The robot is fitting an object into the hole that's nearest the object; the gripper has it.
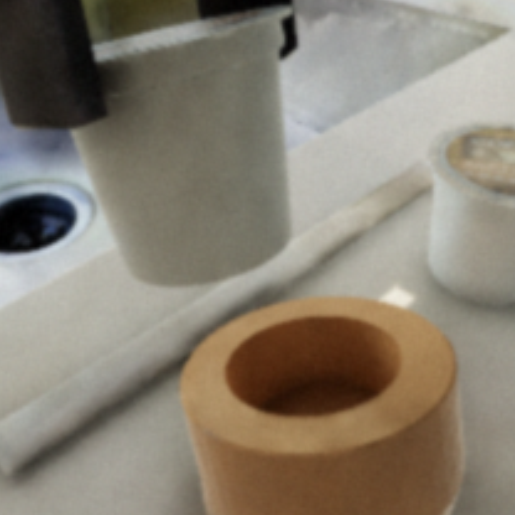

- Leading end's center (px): [208, 248]
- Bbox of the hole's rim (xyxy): [224, 316, 402, 417]
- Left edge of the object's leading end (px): [125, 264]
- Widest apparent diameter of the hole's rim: 178 px
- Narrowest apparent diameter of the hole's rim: 99 px
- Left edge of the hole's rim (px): [224, 375]
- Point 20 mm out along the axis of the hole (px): [297, 284]
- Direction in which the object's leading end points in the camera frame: [0.22, 0.92, 0.34]
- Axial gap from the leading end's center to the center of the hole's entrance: 34.4 mm
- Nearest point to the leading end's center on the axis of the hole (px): [287, 226]
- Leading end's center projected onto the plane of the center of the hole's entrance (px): [238, 382]

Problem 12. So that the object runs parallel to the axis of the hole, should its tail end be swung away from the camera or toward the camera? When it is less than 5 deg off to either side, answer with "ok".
ok

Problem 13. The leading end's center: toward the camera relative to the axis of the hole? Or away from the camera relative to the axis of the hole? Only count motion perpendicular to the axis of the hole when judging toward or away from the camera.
Toward

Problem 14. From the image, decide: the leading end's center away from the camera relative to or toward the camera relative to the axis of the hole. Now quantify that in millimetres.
Toward, 3.9 mm

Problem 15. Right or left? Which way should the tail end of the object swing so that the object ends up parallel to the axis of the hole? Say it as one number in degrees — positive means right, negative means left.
0

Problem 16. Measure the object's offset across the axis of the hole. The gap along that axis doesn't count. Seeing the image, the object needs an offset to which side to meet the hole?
The right
